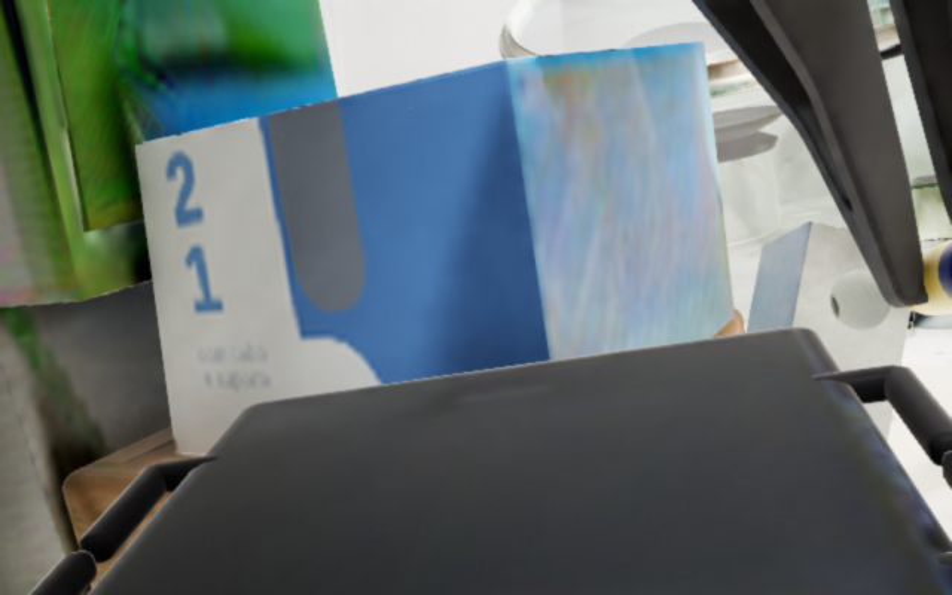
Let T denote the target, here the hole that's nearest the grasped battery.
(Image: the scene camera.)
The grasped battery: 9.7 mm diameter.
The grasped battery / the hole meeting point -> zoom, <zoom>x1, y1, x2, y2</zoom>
<zoom>752, 200, 952, 400</zoom>
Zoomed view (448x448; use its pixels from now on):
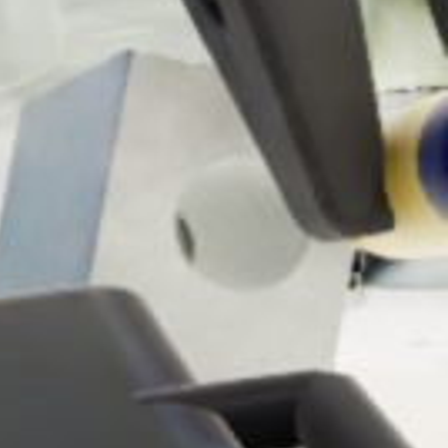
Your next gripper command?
Swing the grasped battery's rear end 15 degrees to the far side, pivoting on its leading end. Shift the grasped battery 3.1 mm to the near side. Then push it straight in.
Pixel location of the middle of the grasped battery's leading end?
(399, 188)
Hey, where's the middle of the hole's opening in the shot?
(243, 224)
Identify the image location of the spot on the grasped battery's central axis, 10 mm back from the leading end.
(427, 180)
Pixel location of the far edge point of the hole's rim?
(309, 208)
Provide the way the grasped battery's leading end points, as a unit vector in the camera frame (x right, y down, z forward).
[0.28, 0.03, 0.96]
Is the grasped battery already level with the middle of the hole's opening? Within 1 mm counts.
No
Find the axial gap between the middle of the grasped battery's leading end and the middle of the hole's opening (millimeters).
19.9
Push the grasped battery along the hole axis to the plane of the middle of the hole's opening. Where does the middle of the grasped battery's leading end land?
(281, 215)
